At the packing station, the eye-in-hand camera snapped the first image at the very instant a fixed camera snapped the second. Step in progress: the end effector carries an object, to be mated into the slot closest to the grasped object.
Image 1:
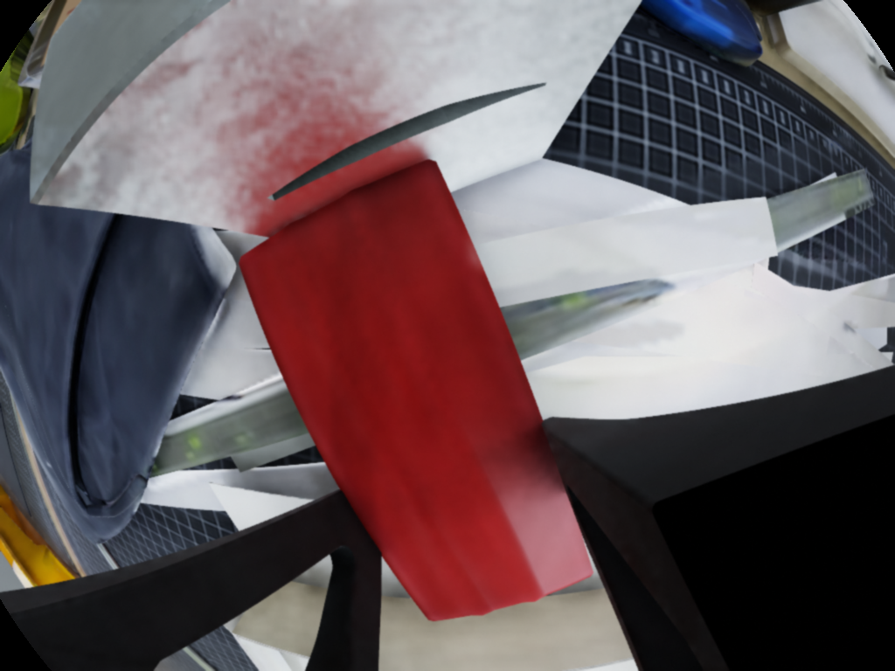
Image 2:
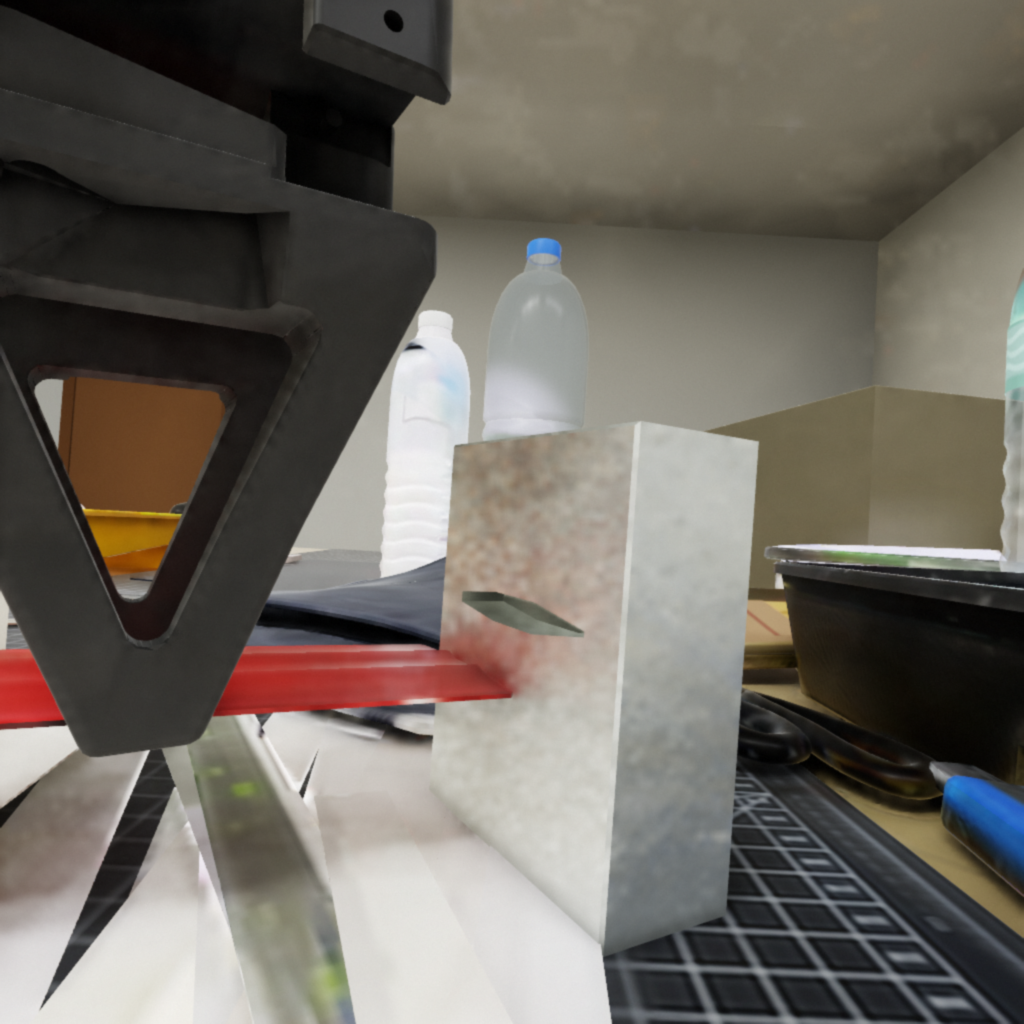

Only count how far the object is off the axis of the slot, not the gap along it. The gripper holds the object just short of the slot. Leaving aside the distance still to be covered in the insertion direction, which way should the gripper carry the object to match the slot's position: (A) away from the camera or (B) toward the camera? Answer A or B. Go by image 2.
B

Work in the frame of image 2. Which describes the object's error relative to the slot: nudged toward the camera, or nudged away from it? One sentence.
It's nudged away from the camera.

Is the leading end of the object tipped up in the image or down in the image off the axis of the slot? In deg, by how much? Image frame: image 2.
down, 1°

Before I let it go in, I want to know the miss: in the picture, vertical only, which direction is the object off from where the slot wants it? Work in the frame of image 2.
Down

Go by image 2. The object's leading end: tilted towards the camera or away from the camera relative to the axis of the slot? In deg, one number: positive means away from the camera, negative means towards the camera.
1
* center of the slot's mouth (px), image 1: [404, 131]
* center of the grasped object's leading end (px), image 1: [327, 207]
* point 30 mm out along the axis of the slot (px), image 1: [486, 326]
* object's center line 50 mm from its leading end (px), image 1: [431, 450]
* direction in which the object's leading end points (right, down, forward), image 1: [-0.39, -0.92, -0.10]
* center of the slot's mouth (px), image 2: [513, 612]
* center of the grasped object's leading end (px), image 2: [463, 668]
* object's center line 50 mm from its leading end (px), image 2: [208, 677]
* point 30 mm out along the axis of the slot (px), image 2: [359, 614]
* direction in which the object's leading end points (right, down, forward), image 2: [0.85, 0.09, 0.51]
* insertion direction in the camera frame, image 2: [0.86, 0.06, 0.51]
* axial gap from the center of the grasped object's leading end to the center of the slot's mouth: 0 mm
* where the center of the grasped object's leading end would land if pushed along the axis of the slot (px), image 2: [464, 668]
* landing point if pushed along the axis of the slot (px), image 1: [326, 206]
